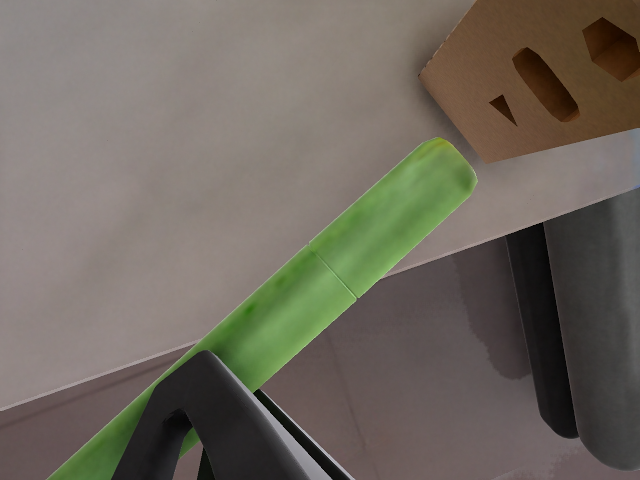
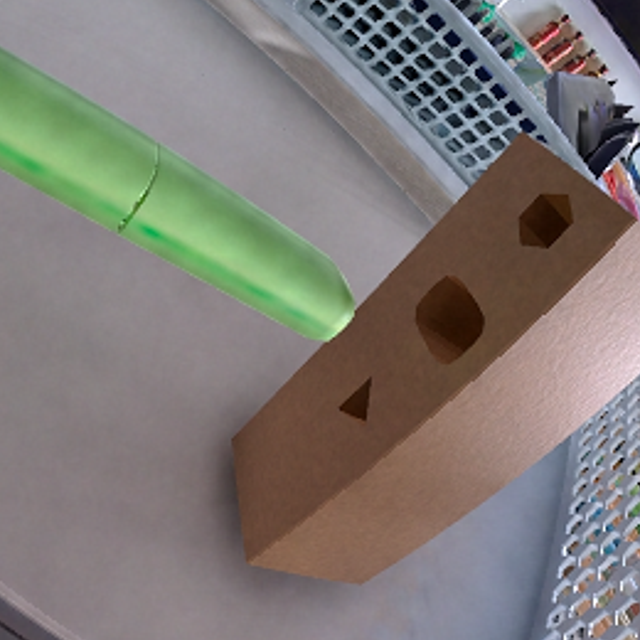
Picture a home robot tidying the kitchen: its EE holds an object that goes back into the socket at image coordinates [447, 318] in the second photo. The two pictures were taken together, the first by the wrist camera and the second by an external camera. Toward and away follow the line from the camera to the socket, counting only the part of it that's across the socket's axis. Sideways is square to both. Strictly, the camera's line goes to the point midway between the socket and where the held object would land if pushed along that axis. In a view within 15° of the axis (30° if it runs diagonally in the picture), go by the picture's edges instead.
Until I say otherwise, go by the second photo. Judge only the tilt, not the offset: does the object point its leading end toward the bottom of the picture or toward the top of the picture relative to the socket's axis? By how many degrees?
2° down

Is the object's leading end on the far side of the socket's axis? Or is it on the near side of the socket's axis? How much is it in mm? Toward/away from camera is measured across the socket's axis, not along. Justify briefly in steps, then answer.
The second photo: leading end at (334, 306), socket at (447, 318)
The first photo: leading end at (458, 157), socket at (545, 86)
Let g be the gap along the axis, d the offset away from the second photo's camera, and s the offset downward in the second photo
s ≈ 8.5 mm
In the second photo it looks 16.2 mm out along the axis: 0.74 g + 0.67 d - 0.04 s = 16.2
In the first photo it looks 0.2 mm across the axis (down is positive): -0.96 d + 0.26 s = 0.2
Solving: g = 20.5 mm, d = 2.1 mm
Answer: 2.1 mm to the far side

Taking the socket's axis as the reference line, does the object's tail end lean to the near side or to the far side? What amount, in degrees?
4° to the near side

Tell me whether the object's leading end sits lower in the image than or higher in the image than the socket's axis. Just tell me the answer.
Lower
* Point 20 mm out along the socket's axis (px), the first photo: (467, 148)
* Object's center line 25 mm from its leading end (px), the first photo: (374, 233)
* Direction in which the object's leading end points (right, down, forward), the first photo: [0.74, -0.67, 0.01]
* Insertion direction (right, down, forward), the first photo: [0.77, -0.63, -0.05]
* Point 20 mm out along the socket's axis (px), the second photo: (370, 266)
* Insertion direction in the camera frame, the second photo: [0.78, 0.39, 0.48]
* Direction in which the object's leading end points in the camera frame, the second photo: [0.74, 0.41, 0.54]
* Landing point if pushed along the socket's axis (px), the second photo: (416, 353)
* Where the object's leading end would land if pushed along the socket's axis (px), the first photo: (531, 98)

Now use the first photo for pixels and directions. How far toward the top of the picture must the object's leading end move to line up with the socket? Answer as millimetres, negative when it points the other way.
0.2

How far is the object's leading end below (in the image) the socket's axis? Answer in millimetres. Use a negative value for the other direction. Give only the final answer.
0.2
